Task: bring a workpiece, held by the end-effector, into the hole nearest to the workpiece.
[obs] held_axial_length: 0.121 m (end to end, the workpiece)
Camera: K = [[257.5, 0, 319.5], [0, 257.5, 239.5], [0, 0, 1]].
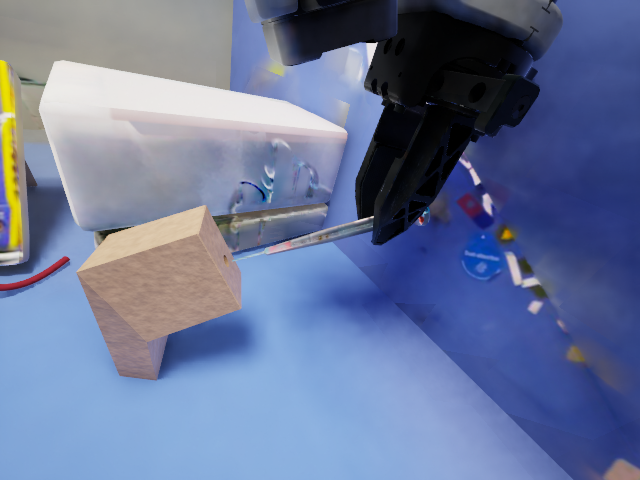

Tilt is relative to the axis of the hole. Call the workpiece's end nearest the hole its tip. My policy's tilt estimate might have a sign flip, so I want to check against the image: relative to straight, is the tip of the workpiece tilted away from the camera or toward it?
The tip is tilted toward the camera.
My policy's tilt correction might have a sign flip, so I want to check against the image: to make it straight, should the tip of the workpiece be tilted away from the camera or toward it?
The tip should be tilted away from the camera.
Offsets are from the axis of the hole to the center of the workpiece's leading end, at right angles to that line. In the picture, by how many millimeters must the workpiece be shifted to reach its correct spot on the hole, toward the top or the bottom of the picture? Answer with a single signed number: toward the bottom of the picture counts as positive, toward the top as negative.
-1.1 mm
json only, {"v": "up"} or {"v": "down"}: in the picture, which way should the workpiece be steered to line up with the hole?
{"v": "up"}
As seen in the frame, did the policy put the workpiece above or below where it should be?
Below
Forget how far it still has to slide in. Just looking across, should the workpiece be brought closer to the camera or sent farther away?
closer
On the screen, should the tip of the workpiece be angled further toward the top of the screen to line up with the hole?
No
